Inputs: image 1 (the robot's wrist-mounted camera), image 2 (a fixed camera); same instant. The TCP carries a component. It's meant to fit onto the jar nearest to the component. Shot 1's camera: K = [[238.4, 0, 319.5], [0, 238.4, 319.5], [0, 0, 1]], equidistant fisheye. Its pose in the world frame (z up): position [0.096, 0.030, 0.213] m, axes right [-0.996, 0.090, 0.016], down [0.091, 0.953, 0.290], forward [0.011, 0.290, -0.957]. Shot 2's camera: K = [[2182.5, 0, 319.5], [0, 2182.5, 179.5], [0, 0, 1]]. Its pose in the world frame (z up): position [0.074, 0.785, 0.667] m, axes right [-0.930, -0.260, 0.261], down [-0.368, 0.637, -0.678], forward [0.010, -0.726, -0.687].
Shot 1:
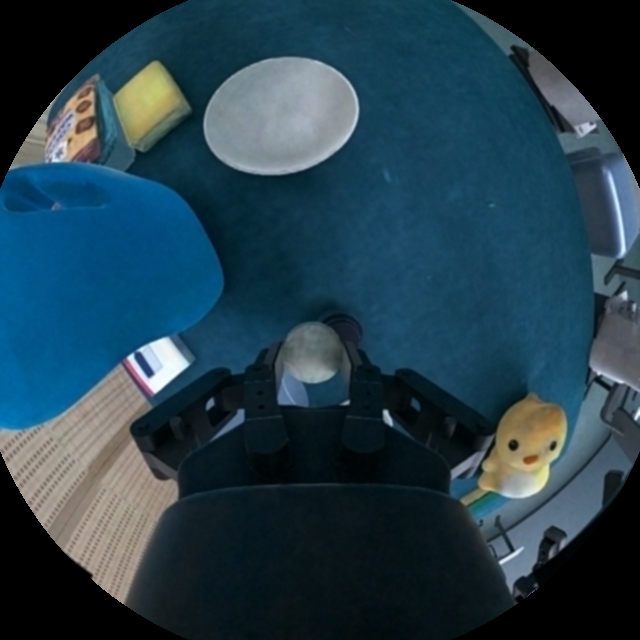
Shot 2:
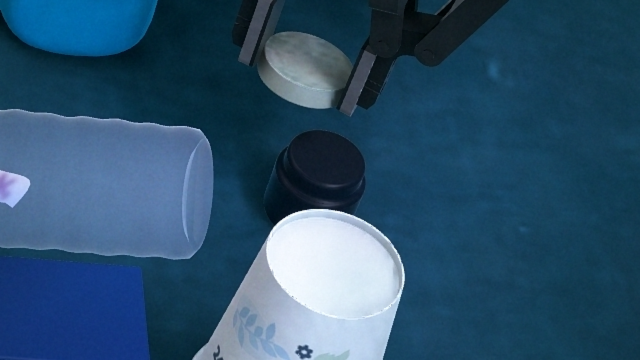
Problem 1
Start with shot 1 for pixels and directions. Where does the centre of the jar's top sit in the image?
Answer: [340, 341]
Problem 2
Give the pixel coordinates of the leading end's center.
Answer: [312, 350]
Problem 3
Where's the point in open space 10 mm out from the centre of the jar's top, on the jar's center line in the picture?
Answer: [342, 346]
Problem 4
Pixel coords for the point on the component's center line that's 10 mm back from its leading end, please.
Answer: [312, 354]
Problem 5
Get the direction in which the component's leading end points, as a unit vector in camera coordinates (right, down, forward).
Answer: [-0.03, -0.15, 0.99]
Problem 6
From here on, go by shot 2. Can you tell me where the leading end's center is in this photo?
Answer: [302, 79]
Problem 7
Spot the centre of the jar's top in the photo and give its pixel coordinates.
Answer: [327, 157]
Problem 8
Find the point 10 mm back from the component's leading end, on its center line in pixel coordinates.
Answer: [309, 60]
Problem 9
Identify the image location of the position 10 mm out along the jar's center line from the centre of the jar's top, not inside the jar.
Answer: [333, 140]
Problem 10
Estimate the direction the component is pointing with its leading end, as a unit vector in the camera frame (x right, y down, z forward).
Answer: [-0.32, 0.75, 0.58]
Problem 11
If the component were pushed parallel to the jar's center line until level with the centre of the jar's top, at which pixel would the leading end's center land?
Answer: [284, 127]
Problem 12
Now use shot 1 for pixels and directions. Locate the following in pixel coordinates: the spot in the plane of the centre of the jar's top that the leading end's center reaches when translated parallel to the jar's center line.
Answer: [313, 335]
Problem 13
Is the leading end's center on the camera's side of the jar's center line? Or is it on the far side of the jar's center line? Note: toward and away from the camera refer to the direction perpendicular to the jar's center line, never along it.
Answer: camera's side
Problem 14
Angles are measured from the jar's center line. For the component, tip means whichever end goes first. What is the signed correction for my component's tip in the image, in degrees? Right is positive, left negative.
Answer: 2°
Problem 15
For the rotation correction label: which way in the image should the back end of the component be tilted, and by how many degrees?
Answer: Left, 2°
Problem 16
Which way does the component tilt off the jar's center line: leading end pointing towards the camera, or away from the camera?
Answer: away
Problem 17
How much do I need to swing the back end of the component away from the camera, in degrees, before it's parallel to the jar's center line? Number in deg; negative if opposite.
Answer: 8
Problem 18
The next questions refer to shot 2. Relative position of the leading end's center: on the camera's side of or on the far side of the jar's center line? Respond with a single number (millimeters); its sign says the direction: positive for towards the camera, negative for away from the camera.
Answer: -7.8
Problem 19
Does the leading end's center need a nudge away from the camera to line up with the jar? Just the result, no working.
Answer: no
